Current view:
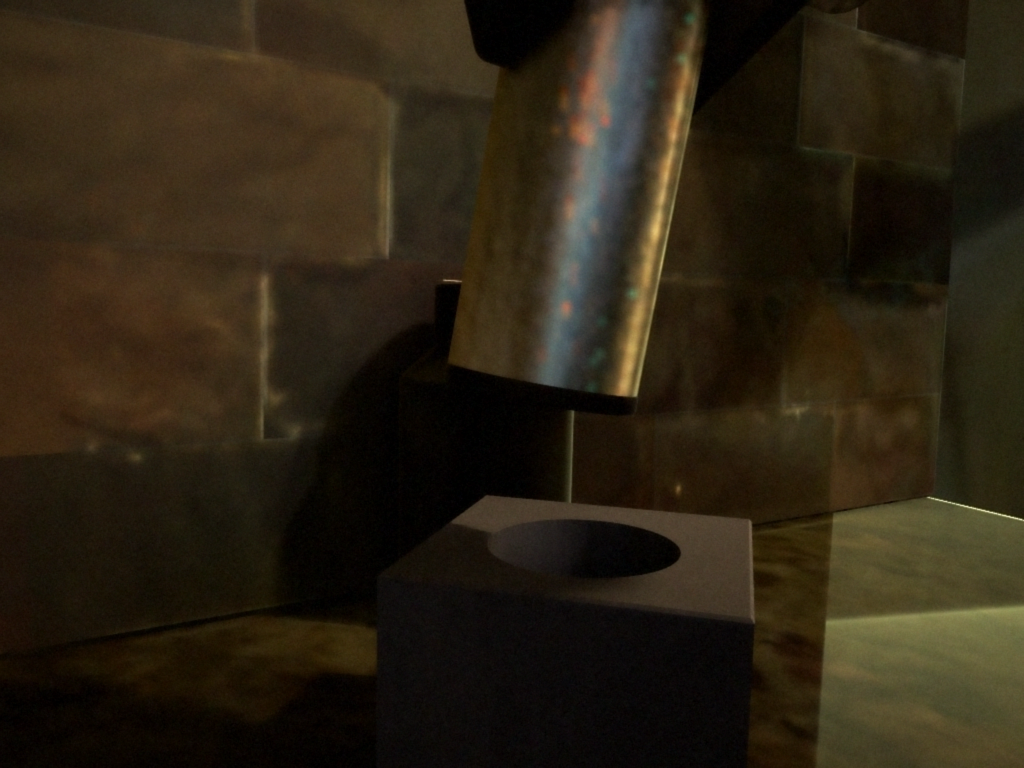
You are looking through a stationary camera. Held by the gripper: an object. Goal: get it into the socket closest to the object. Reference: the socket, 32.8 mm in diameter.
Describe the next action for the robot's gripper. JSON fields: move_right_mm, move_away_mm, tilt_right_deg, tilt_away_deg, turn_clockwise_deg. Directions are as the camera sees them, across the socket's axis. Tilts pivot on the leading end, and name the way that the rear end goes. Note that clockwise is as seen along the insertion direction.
{"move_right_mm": 8.0, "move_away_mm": 6.7, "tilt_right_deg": -9, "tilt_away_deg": -2, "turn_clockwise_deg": 0}
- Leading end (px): (539, 396)
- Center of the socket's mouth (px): (583, 545)
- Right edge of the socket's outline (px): (680, 549)
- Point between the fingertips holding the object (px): (568, 49)
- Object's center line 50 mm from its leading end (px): (595, 81)
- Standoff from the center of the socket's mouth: 26 mm
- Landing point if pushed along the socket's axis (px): (534, 555)
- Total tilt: 9°
